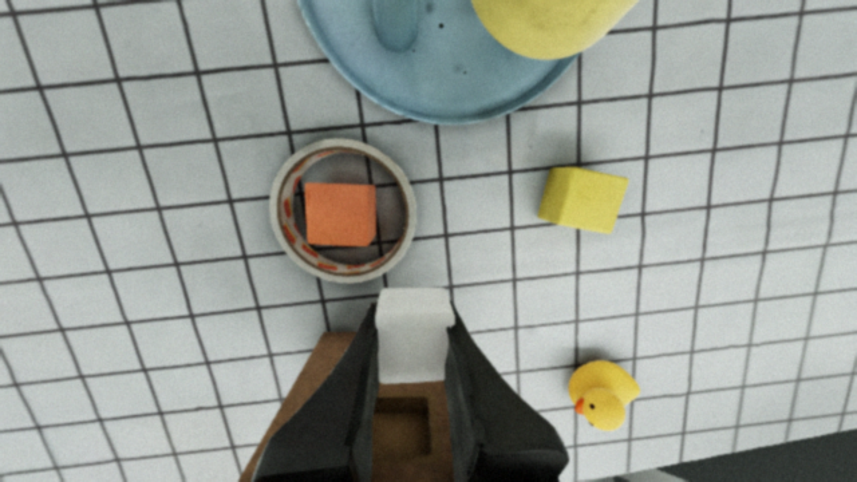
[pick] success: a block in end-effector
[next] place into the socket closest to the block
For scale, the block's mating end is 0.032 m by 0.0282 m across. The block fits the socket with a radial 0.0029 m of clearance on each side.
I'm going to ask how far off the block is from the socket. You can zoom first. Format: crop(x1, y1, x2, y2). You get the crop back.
crop(290, 212, 560, 482)
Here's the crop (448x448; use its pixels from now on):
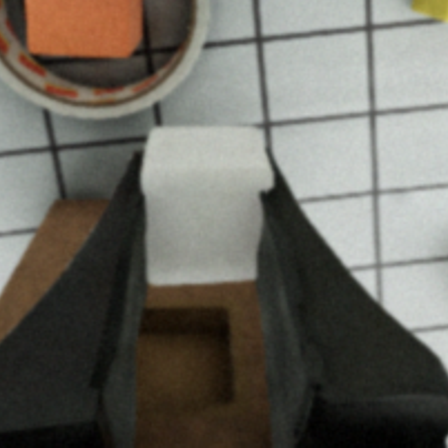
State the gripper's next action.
Tilt the block's back end 4° away from the camera, pivoting on its leading end. Shift the block 11.6 mm left and 4.9 mm towards the camera. Then guide it straight in.
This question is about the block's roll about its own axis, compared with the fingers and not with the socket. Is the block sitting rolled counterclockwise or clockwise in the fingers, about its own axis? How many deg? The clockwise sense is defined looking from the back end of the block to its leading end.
counterclockwise, 1°
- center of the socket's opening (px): (165, 351)
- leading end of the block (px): (206, 250)
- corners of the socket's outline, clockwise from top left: (109, 308), (229, 305), (236, 404), (83, 411)
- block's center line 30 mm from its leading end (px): (205, 155)
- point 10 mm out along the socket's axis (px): (165, 320)
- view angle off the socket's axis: 45°
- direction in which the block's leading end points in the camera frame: [-0.01, 0.96, 0.28]
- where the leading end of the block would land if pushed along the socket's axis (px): (206, 334)
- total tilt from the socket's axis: 4°
